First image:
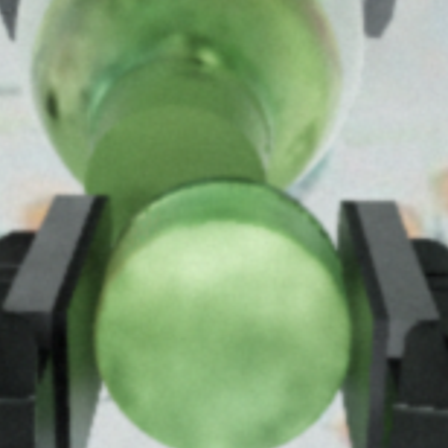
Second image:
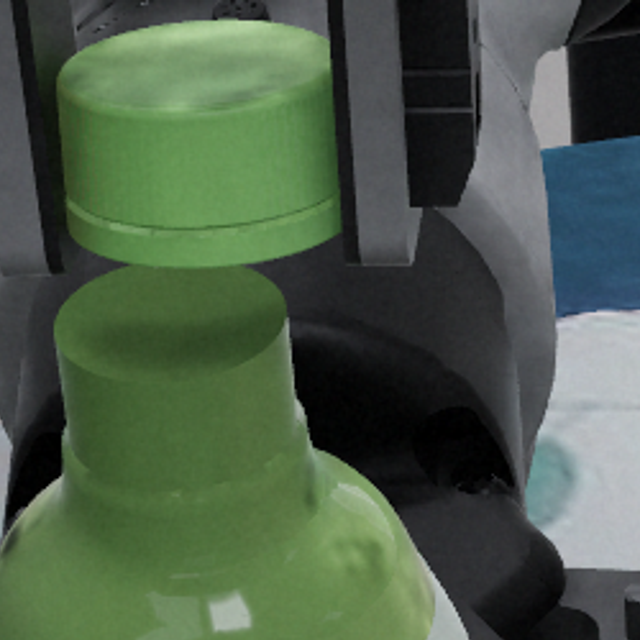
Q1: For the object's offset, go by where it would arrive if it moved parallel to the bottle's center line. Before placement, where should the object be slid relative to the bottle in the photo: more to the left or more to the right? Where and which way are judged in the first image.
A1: It should be slid more to the left.
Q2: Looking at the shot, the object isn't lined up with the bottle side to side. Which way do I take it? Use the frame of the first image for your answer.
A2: Left
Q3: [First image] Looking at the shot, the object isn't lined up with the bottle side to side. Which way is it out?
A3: Right
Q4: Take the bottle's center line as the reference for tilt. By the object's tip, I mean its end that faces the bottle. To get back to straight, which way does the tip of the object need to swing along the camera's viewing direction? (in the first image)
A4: Toward the camera
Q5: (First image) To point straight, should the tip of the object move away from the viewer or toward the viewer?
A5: toward
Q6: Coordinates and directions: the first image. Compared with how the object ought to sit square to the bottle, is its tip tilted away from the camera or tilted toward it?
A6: Away from the camera
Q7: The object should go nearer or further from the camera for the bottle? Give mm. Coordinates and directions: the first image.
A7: Nearer, 5.5 mm.
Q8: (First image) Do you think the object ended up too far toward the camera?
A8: No
